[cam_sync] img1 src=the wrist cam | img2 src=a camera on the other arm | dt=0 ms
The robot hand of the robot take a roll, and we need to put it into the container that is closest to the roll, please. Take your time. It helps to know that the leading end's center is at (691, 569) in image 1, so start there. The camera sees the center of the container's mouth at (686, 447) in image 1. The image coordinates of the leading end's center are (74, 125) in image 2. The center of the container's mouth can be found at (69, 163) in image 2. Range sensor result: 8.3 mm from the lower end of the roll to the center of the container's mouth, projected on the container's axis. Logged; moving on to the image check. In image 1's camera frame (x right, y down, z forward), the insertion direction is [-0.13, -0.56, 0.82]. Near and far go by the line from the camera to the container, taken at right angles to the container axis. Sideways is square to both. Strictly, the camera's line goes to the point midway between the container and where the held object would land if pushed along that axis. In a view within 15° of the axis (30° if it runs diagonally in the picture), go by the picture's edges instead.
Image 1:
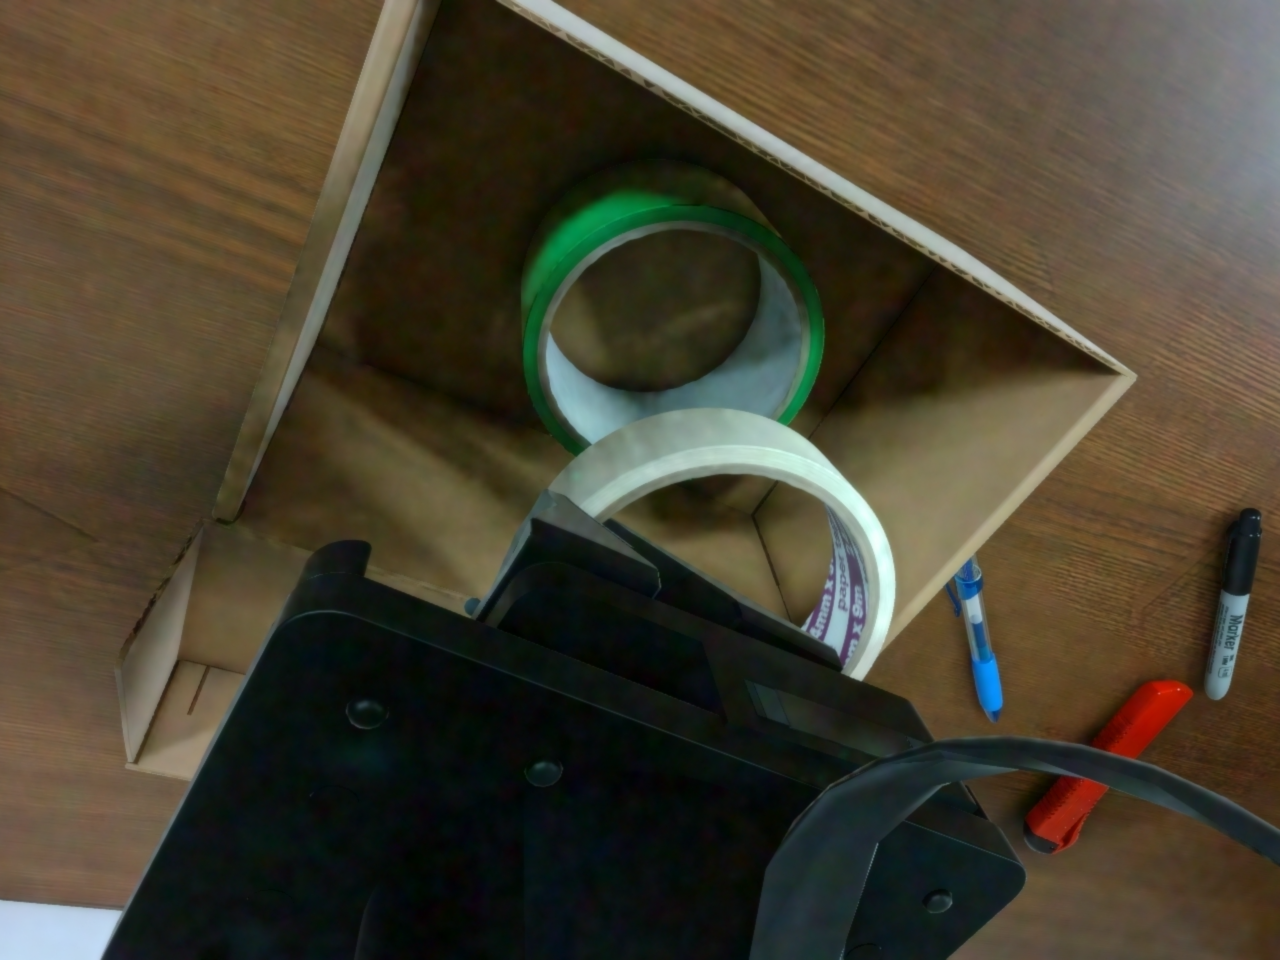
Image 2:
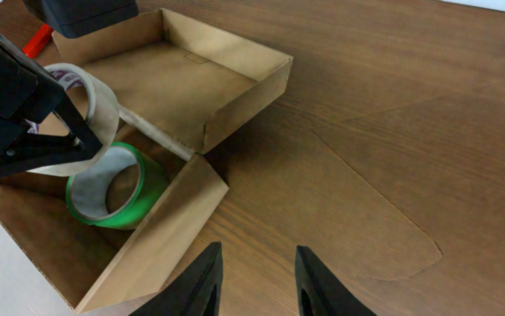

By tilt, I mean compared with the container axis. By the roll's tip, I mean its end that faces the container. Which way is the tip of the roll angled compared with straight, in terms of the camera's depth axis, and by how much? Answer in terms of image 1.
Away from the camera, 8.9°
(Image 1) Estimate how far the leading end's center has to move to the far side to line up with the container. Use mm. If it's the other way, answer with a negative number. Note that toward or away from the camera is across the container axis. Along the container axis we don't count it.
-31.7
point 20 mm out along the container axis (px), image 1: (701, 494)
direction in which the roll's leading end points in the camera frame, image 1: [-0.15, -0.42, 0.90]
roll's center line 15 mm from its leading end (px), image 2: (57, 119)
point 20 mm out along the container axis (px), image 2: (47, 154)
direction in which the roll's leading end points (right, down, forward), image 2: [0.20, 0.22, 0.96]
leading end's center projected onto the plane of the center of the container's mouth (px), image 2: (82, 130)
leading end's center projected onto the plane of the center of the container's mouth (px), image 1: (685, 549)
